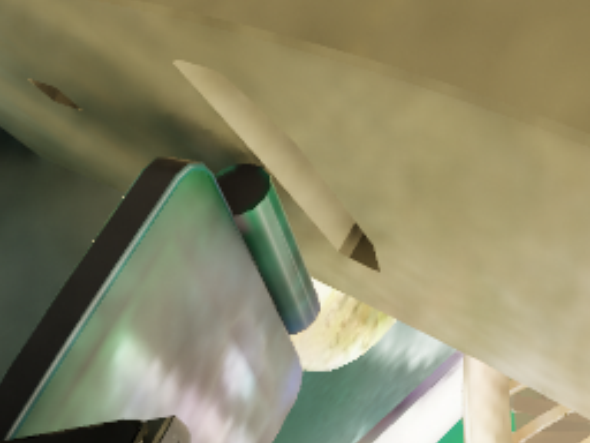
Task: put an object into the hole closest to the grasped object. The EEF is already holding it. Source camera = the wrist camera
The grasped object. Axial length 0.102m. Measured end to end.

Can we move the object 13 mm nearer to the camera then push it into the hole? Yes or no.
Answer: No. Swing the object's back end 18° further from the camera, pivoting on its leading end. Then make that move, and push it straight in.

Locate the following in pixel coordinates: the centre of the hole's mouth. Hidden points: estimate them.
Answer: [303, 185]

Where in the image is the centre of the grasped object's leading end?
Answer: [281, 229]

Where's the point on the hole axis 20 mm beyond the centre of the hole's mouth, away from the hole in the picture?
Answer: [219, 326]

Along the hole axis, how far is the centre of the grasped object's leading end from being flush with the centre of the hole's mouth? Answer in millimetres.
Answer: 4 mm

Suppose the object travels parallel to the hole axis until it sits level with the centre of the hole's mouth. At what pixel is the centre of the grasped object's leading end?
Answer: [295, 206]

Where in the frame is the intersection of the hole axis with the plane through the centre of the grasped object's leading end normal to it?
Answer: [288, 211]

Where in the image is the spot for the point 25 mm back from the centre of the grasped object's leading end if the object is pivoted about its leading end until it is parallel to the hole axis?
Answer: [185, 389]
